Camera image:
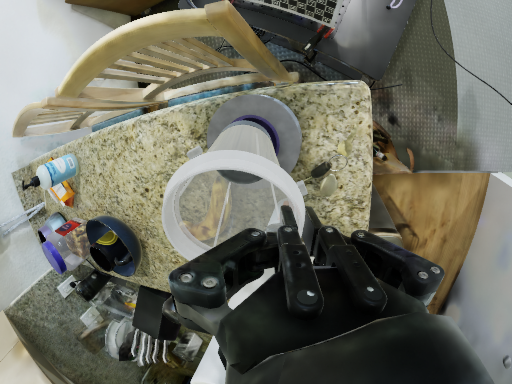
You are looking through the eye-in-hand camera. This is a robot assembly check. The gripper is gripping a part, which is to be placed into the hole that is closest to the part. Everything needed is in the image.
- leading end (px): [244, 146]
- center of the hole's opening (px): [250, 143]
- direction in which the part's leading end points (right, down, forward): [0.01, -0.53, 0.85]
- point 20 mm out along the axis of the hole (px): [246, 146]
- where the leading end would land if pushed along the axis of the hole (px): [252, 141]
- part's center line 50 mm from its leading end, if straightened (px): [230, 156]

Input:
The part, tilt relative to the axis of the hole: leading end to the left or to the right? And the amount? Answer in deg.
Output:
left, 14°

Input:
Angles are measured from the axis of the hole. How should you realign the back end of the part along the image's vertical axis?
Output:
Tilt it up

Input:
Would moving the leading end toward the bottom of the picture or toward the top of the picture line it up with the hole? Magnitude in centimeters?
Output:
down, 0.35 cm
